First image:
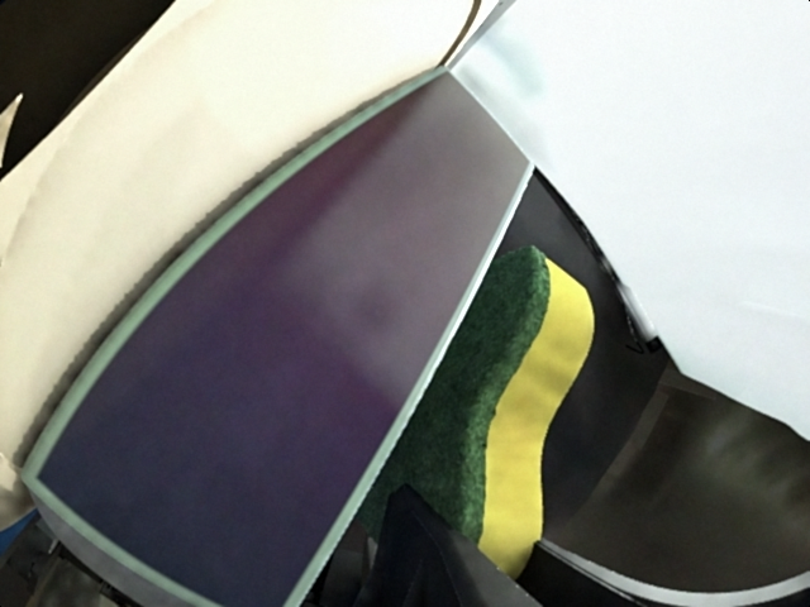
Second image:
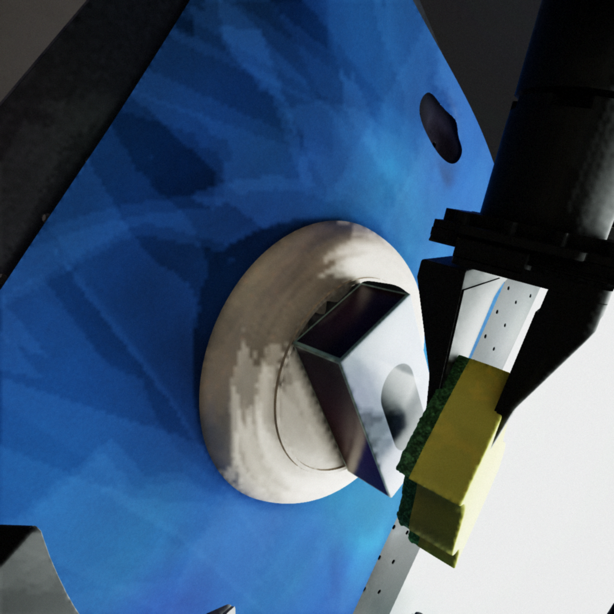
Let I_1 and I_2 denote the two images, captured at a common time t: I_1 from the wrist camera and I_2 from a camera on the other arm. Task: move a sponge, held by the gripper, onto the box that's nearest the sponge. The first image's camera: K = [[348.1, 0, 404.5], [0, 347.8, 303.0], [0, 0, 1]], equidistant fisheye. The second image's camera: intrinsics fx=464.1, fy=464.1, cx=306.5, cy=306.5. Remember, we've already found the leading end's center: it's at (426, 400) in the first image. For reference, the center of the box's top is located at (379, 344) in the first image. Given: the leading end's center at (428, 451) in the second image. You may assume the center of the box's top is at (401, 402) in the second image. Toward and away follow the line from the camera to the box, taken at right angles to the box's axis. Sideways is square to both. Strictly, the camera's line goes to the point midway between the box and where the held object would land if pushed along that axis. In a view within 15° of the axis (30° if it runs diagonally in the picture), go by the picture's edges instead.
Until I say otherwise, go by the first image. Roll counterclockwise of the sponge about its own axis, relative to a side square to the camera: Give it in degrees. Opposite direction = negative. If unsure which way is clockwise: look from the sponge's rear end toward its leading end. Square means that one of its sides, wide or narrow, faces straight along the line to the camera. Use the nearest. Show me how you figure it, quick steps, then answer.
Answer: Across its leading end, its midline runs from (372, 549) to (470, 264)
Square to the camera, that would run from (365, 539) to (481, 259)
So it's rolled about 8° clockwise
So: -8
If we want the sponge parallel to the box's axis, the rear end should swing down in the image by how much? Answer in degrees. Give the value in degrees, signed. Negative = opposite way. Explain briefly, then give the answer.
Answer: Leading end at (426, 400)
30 mm back along its center line: (495, 426)
If it were straight, that would be at (482, 444)
The difference has a component of 21.7 px up in the image
At about 2.77 px/mm, that's 21.7 / 2.77 = 7.8 mm
Its rear end leans asin(7.8 / 30) = 15° that way, so its leading end points down in the image
So: 15
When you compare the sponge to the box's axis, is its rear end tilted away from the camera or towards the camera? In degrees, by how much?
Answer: towards, 2 degrees
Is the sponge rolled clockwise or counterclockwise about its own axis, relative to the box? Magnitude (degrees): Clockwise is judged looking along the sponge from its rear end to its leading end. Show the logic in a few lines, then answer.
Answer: Across its leading end, its midline runs from (372, 549) to (470, 264)
Matched to the box, that would run from (379, 556) to (460, 270)
So it's rolled about 7° counterclockwise
So: counterclockwise, 7 degrees
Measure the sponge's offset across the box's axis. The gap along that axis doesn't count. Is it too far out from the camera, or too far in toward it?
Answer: Too far out from the camera, 18.8 mm.
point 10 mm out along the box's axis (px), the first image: (409, 369)
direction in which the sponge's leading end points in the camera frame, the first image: [-0.85, -0.44, -0.28]
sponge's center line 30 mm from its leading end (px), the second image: (485, 479)
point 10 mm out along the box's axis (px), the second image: (415, 408)
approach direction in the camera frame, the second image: [-0.67, -0.21, 0.72]
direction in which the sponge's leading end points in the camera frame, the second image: [-0.80, -0.30, 0.51]
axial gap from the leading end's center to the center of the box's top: 30.2 mm
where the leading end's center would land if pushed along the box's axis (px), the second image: (383, 428)
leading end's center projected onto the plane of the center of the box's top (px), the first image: (356, 342)
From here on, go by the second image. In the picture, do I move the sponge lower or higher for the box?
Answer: Move it higher in the picture.
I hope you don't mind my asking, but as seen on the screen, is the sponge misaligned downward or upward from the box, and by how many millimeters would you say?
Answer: Downward, 18.2 mm
